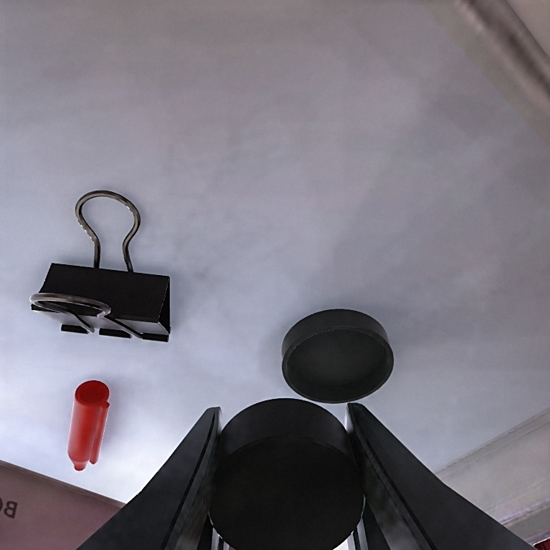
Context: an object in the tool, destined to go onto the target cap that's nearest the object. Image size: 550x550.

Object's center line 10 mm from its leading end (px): (285, 492)
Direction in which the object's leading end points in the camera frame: [-0.02, -0.28, 0.96]
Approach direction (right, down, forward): [0.00, -0.56, 0.83]
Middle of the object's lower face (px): (283, 457)
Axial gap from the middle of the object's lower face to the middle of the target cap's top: 26 mm
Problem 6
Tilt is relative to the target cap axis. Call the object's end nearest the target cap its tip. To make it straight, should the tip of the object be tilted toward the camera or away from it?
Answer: The tip should be tilted 18° toward the camera.
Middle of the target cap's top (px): (337, 368)
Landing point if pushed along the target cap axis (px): (282, 369)
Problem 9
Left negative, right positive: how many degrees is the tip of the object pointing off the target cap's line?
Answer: -3°
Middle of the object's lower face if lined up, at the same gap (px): (352, 456)
